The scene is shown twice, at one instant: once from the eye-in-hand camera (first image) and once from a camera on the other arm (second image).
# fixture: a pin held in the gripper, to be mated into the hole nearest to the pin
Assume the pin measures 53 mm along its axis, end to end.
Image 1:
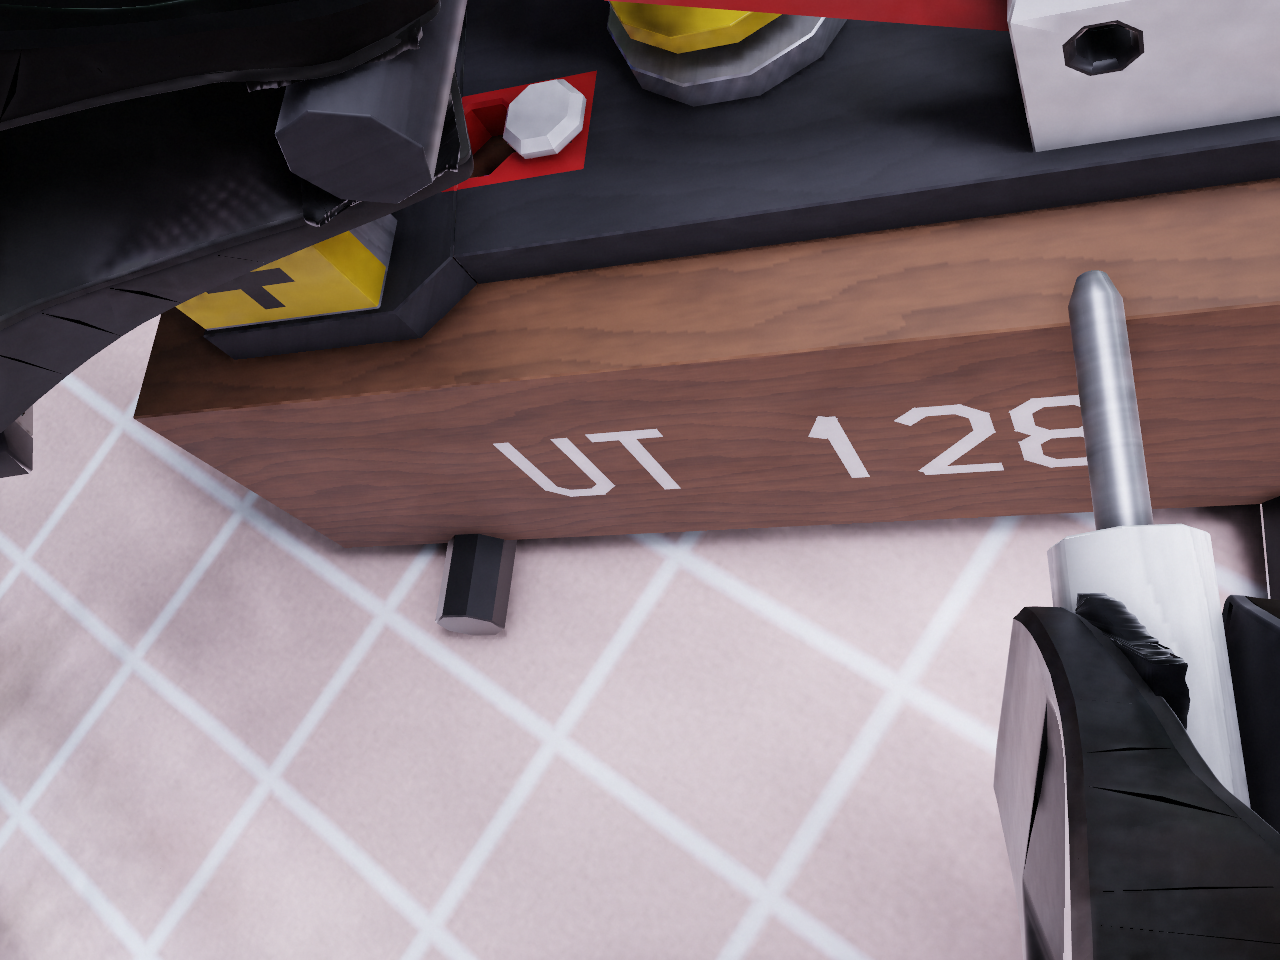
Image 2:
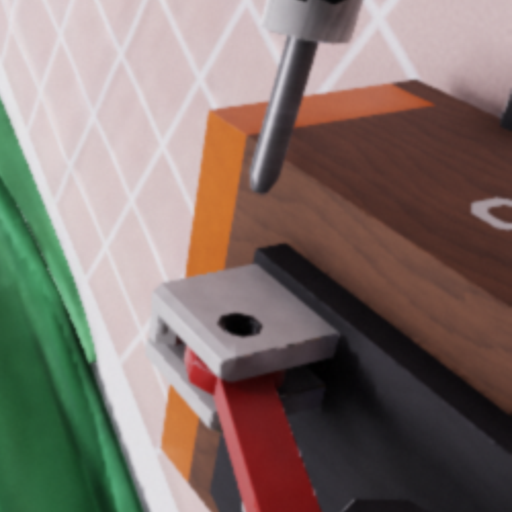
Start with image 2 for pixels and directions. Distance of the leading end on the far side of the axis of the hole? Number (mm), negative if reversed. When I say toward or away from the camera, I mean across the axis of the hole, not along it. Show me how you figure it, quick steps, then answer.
Image 2: leading end at [259, 191], hole at [240, 325]
Image 1: leading end at [1091, 274], hole at [1103, 48]
Let g be the gap along the axis, d the offset away from image 2's camera, and s the offset to the right in image 2
s ≈ -1.0 mm
In image 2 it looks 22.9 mm out along the axis: 0.84 g + 0.54 d = 22.9
In image 1 it looks -2.0 mm across the axis (right is positive): 0.81 d - 0.59 s = -2.0
Solving: g = 29.3 mm, d = -3.2 mm
Answer: -3.2

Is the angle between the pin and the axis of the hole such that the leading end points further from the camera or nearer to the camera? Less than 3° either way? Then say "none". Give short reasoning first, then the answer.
If it were straight, the pin would be seen about 65° from end-on
It's seen about 75° from end-on
Its rear end leans 75 - 65 = 10° further from the camera, so its leading end points nearer to the camera
Answer: Nearer

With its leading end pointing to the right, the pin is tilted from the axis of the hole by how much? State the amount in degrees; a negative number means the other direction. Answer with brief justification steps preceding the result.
Leading end at [259, 191]
30 mm back along its center line: [311, 8]
If it were straight, that would be at [292, 12]
The difference has a component of 18.5 px to the right
At about 6.75 px/mm, that's 18.5 / 6.75 = 2.7 mm
Its rear end leans asin(2.7 / 30) = 5° that way, so its leading end points to the left
Answer: -5
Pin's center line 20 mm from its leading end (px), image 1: [1117, 475]
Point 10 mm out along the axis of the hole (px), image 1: [1106, 125]
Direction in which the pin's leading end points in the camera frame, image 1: [-0.03, -0.97, 0.25]
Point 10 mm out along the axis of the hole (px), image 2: [248, 280]
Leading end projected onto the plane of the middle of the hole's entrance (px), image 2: [233, 333]
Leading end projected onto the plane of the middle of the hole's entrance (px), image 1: [1082, 34]
